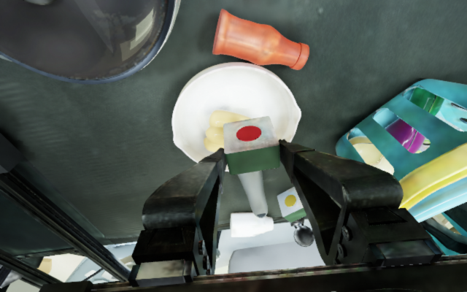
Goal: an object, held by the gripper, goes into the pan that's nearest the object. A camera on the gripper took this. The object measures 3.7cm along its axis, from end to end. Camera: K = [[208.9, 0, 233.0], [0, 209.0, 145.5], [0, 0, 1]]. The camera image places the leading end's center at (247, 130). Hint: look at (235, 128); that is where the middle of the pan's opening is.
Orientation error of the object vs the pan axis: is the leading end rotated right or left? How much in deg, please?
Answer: Right, 1 degree

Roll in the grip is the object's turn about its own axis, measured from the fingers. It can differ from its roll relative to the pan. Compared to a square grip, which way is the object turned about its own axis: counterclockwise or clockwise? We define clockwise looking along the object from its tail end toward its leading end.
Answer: Counterclockwise

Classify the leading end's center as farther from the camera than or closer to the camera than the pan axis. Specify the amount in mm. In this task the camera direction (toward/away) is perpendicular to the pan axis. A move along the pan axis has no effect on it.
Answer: Closer, 12 mm

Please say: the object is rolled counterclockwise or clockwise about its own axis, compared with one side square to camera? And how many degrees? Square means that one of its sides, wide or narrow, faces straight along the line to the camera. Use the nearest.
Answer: Clockwise, 2 degrees

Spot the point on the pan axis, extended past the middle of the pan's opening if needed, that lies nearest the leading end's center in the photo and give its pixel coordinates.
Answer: (237, 143)

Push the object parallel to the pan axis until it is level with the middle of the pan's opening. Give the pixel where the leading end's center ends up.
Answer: (244, 115)

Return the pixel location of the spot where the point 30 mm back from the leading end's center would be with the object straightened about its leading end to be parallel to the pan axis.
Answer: (252, 154)
